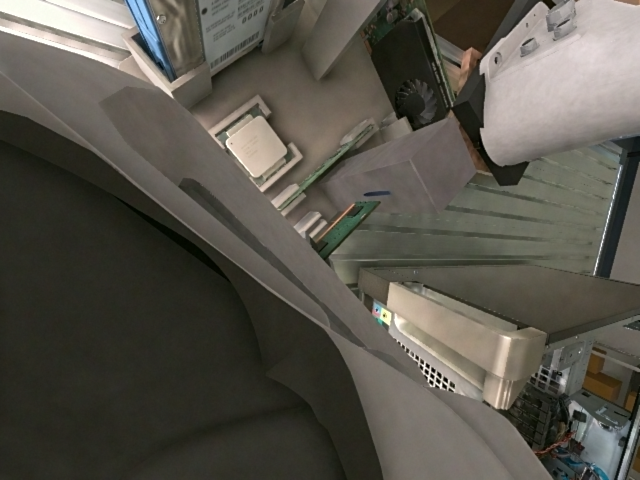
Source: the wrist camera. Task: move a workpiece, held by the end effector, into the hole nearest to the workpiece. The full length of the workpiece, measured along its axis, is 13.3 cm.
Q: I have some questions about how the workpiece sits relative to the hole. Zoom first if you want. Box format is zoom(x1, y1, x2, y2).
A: zoom(280, 160, 410, 290)
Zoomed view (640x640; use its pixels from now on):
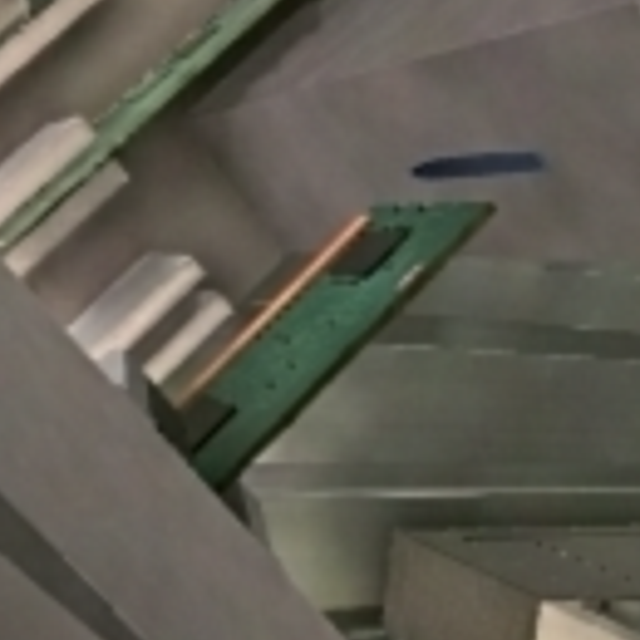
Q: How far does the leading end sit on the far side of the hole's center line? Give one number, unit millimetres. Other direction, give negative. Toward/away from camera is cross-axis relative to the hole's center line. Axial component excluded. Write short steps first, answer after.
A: Leading end at (430, 206), hole at (470, 166)
Gap along the axis ≈ 13.5 mm
Pushed straight in, it lands at (488, 147)
Its miss has a component of 26.7 px to the near side
Scale that way ≈ 3.46 px/mm
Offset = 26.7 / 3.46 = 7.7 mm
Answer: -7.7
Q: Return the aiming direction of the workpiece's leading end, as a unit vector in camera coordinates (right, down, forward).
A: [0.69, -0.70, 0.18]
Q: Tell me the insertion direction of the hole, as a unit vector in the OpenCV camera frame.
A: [0.69, -0.69, 0.20]
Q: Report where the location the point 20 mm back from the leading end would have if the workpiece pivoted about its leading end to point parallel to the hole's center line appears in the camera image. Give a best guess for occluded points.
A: (339, 297)
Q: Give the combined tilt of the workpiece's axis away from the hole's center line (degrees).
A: 1
